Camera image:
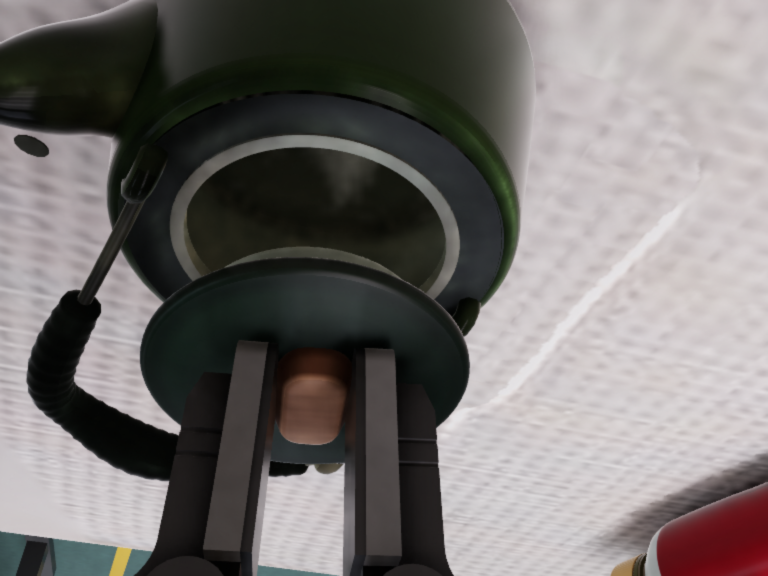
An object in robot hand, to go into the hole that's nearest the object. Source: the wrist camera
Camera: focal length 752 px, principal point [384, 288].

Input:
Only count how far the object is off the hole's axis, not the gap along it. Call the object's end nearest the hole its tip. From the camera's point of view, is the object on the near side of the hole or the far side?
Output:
The far side.
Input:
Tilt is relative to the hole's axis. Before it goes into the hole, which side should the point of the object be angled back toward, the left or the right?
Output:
It should be angled back toward the right.
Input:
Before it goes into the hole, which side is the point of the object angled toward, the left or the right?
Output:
It's angled toward the left.
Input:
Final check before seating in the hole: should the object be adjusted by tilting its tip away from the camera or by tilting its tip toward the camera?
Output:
It should be adjusted by tilting its tip 3.2° toward the camera.
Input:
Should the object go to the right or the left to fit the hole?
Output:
It should go to the left.
